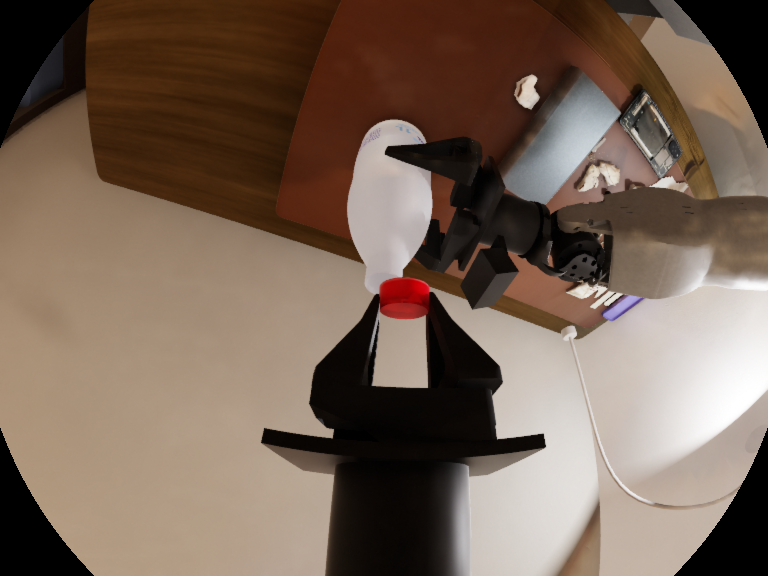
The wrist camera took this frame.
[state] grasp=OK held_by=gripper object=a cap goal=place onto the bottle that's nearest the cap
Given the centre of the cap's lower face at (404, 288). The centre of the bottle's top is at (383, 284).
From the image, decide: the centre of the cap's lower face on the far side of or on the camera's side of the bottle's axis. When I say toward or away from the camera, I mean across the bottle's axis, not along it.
Camera's side
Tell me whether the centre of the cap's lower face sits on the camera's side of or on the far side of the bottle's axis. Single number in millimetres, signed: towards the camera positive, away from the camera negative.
+5.6
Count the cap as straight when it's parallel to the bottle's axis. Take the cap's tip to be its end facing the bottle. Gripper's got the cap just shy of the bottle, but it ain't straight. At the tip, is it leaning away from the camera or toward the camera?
Toward
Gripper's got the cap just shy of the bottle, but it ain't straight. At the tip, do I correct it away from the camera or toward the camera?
Away
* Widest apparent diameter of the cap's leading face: 50 px
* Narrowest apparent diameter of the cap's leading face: 21 px
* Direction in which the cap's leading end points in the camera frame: [0.05, -0.91, 0.42]
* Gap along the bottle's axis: 7.1 mm
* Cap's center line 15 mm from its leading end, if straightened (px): (404, 308)
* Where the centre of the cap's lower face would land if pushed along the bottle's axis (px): (404, 279)
